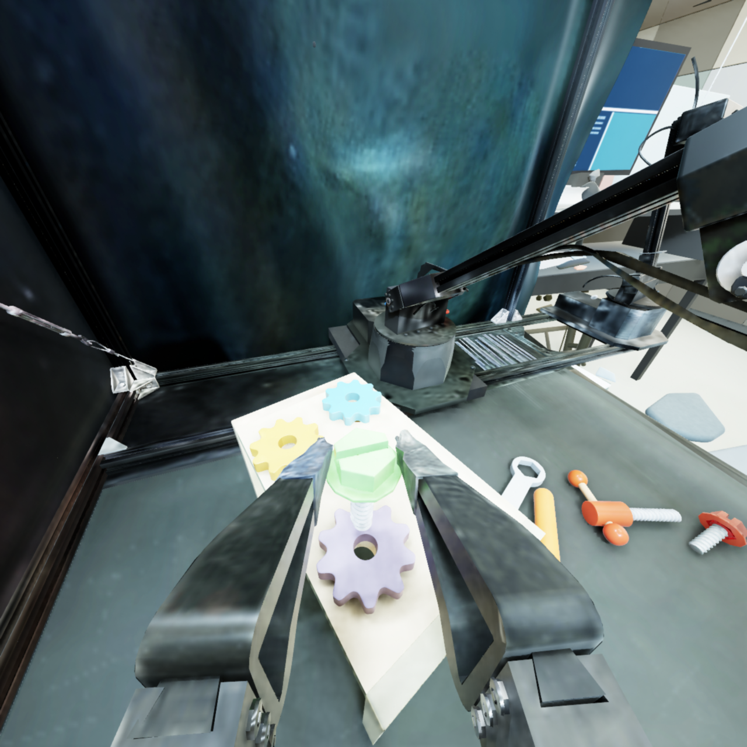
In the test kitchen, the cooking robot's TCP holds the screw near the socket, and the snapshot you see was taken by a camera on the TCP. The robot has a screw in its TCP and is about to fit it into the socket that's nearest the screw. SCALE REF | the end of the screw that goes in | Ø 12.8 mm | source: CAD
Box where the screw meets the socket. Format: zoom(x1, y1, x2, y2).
zoom(270, 440, 420, 590)
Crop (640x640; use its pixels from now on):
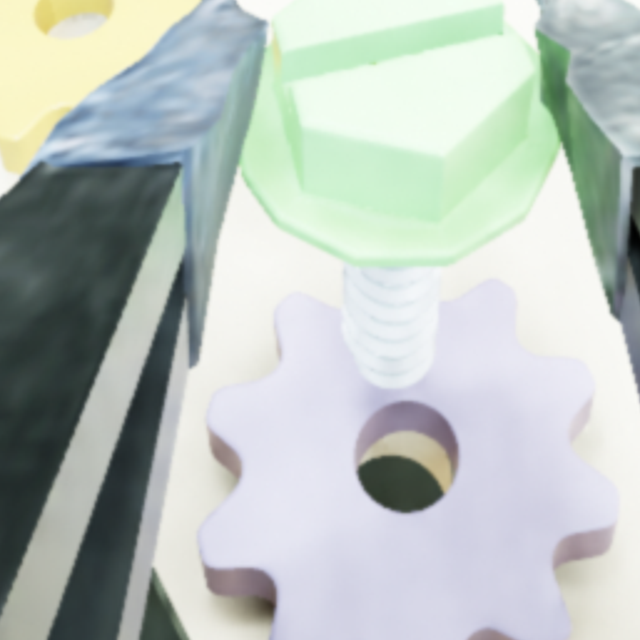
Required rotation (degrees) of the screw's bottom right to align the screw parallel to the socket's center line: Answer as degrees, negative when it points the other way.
1
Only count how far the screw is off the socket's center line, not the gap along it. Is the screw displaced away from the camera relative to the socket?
Yes
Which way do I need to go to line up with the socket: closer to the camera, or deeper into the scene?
Closer to the camera.
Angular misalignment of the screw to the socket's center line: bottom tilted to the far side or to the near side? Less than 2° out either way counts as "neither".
neither
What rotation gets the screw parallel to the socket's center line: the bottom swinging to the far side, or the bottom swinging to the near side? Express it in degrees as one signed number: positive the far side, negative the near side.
0
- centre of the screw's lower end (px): (393, 346)
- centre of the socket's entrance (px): (406, 454)
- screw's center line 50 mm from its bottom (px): (404, 102)
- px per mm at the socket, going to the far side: 8.4
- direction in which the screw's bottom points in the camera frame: [-0.05, 0.81, 0.58]
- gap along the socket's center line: 9.1 mm
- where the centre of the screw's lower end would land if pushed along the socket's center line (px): (393, 382)
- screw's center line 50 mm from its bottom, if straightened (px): (394, 100)
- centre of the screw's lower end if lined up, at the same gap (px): (407, 419)
